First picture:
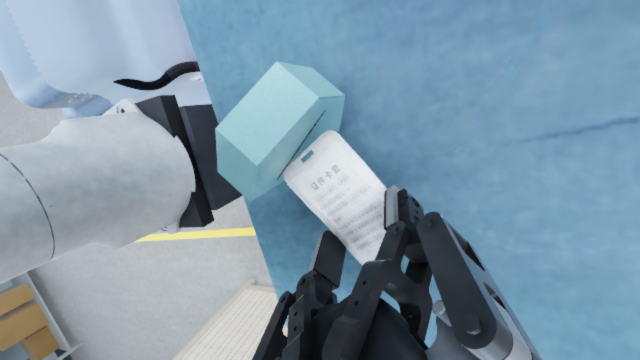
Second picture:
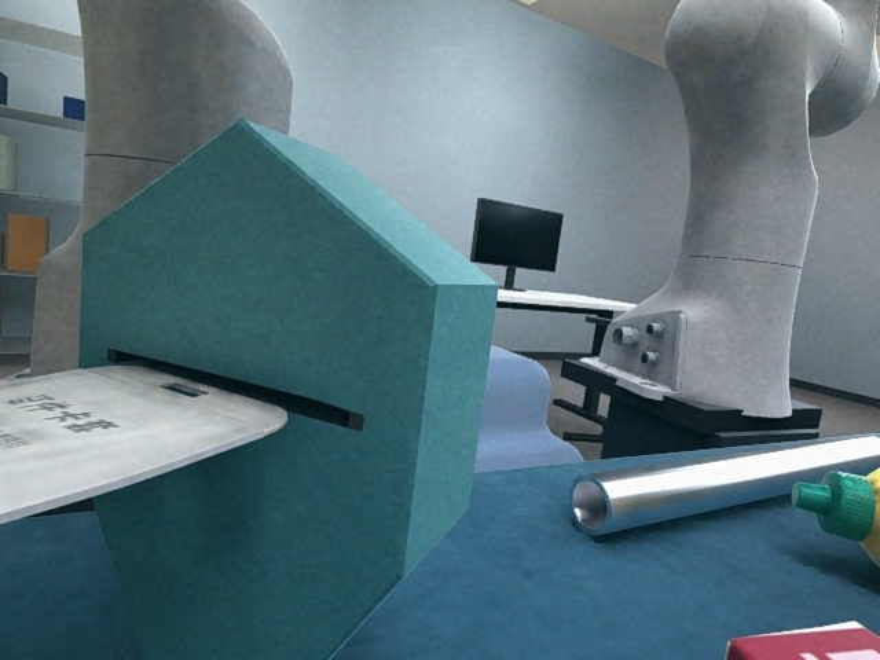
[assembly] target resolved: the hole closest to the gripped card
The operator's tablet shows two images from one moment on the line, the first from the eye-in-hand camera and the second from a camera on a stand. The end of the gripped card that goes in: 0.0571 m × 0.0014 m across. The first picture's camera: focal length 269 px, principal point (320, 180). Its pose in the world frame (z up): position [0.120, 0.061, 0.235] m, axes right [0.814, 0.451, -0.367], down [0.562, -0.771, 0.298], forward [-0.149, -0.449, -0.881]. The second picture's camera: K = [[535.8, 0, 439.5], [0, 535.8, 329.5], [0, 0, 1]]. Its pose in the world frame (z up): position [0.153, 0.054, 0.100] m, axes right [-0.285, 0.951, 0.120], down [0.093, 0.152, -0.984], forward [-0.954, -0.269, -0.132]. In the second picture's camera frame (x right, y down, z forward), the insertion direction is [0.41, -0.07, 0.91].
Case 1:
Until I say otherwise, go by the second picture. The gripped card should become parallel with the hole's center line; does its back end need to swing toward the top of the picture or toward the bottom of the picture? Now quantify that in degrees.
up, 1 degree
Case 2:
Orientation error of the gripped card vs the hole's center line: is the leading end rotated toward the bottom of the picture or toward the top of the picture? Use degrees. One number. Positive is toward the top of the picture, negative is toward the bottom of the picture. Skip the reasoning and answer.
+1
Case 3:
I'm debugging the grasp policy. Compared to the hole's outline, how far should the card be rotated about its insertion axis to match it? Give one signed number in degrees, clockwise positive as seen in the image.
4°
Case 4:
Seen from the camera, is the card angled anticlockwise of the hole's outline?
Yes
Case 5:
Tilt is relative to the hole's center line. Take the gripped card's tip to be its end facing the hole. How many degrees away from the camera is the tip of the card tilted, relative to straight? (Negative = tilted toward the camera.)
-11°
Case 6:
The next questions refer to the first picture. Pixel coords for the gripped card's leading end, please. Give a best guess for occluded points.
(302, 152)
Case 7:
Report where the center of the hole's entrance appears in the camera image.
(298, 148)
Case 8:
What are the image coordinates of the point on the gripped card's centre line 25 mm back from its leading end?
(327, 178)
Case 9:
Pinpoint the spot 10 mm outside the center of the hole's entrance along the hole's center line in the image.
(309, 157)
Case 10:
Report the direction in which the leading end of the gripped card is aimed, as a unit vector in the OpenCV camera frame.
[-0.67, -0.74, -0.06]
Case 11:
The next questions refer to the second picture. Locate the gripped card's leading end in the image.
(204, 386)
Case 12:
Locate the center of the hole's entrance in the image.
(219, 383)
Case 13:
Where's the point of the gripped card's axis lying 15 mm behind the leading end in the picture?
(118, 405)
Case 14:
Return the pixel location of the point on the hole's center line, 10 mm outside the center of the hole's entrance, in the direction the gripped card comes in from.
(174, 392)
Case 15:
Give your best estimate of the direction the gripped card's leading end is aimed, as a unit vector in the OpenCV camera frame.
[0.56, -0.13, 0.82]
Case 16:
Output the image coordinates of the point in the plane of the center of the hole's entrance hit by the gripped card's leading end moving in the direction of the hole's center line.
(220, 382)
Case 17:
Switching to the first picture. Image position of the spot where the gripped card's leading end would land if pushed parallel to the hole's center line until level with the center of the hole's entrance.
(298, 148)
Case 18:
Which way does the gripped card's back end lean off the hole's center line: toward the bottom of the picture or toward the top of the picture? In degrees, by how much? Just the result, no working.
down, 6 degrees
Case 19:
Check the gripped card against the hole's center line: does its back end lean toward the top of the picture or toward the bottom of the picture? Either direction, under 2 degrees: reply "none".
down
